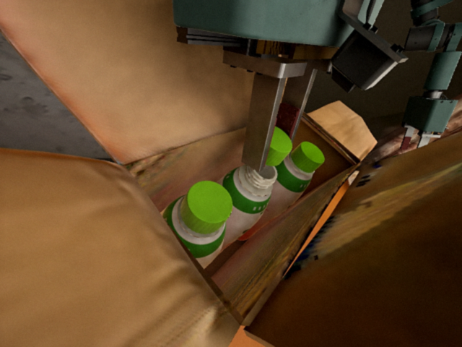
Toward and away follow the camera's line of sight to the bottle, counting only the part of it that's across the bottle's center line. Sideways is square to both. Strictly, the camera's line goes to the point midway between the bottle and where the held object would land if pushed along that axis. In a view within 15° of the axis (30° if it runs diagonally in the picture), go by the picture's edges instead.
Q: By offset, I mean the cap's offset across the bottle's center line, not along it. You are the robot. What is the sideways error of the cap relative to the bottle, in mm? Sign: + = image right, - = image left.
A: -9.1 mm

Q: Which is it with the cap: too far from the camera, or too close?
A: Too far from the camera, 6.3 mm.

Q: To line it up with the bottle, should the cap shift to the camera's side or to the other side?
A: the camera's side
